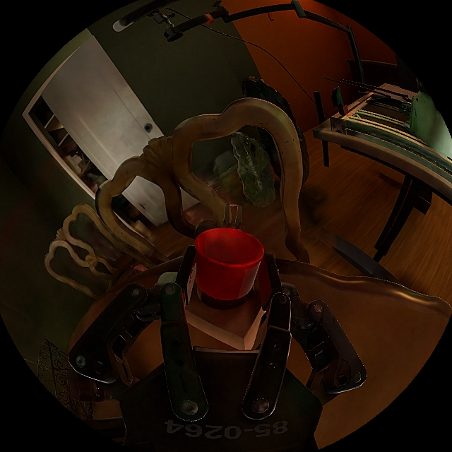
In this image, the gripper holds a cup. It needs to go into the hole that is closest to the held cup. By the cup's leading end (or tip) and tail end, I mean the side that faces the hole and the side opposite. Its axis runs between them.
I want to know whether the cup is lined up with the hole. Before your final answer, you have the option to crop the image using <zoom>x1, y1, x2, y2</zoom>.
<zoom>170, 210, 290, 330</zoom>
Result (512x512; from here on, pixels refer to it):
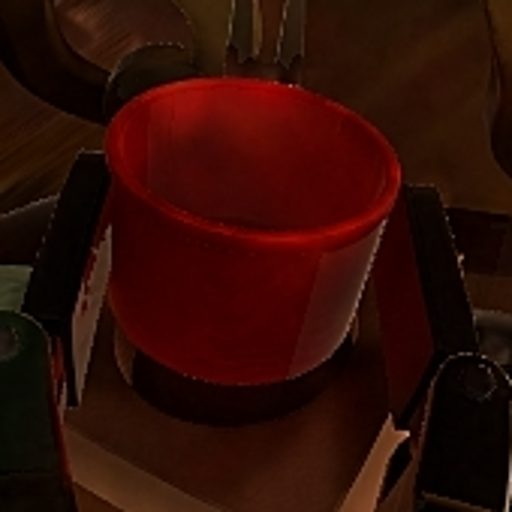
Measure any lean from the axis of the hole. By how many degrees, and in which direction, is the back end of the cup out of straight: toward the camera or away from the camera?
4°, away from the camera
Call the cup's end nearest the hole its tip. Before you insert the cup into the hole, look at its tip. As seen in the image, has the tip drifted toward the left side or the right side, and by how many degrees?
The left side, 14 degrees
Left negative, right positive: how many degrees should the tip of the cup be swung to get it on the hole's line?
14°
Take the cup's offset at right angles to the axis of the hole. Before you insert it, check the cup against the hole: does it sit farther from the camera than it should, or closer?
Farther
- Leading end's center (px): [230, 292]
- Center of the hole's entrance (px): [234, 321]
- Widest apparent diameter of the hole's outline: 246 px
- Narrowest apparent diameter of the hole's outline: 188 px
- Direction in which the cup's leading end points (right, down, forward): [-0.12, 0.89, 0.43]
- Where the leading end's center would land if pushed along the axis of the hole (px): [235, 316]
